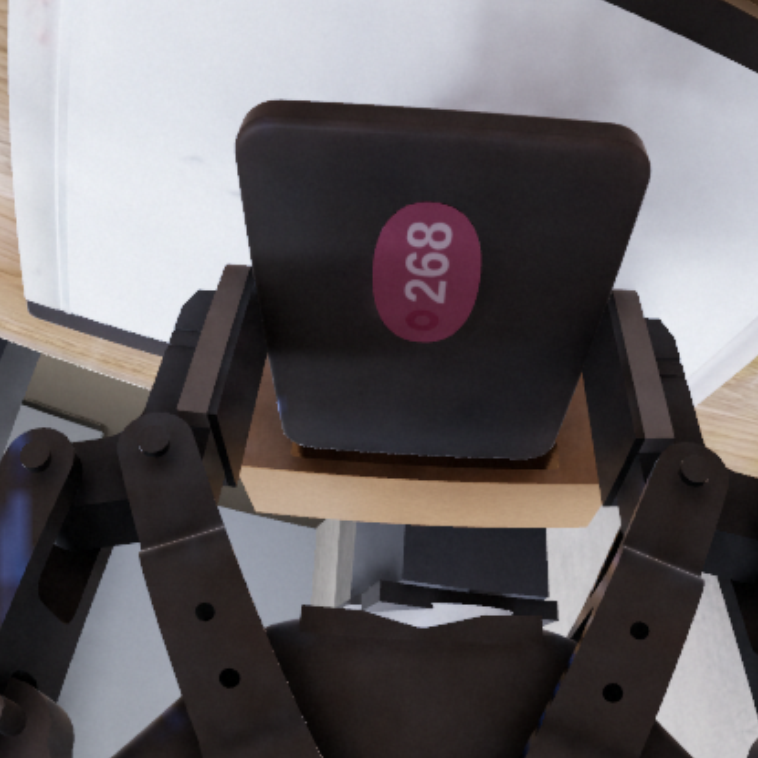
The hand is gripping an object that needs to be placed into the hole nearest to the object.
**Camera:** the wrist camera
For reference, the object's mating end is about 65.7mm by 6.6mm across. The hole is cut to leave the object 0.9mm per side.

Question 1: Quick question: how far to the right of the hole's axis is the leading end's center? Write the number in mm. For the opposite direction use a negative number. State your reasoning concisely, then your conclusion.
Leading end at [418, 445], hole at [425, 451]
Gap along the axis ≈ 2.0 mm
Pushed straight in, it lands at [418, 449]
Its miss has a component of 7.7 px to the left
Scale that way ≈ 3.99 px/mm
Offset = 7.7 / 3.99 = 1.9 mm
Final answer: -1.9

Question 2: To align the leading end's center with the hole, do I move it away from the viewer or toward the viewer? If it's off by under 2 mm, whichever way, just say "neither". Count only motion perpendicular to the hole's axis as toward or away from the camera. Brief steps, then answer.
Leading end at [418, 445], hole at [425, 451]
Gap along the axis ≈ 2.0 mm
Pushed straight in, it lands at [418, 449]
Its miss has a component of 1.7 px away from the viewer
Scale that way ≈ 3.52 px/mm
Offset = 1.7 / 3.52 = 0.5 mm
Final answer: neither

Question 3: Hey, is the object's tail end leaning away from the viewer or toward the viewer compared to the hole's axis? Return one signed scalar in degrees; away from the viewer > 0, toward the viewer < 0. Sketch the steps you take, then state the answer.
Leading end at [418, 445]
50 mm back along its center line: [429, 321]
If it were straight, that would be at [426, 330]
The difference has a component of 9.5 px away from the viewer
At about 4.18 px/mm, that's 9.5 / 4.18 = 2.3 mm
Its tail end leans asin(2.3 / 50) = 3° that way, so its leading end points toward the viewer
Final answer: 3

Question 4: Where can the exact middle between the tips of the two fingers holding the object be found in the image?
[429, 313]

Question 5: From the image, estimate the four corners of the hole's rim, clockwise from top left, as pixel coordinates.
[294, 427], [557, 440], [559, 469], [290, 456]

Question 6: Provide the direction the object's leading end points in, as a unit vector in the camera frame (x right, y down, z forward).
[-0.08, 0.74, 0.67]

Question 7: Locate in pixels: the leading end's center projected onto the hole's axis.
[426, 447]

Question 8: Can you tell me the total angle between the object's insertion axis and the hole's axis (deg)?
3
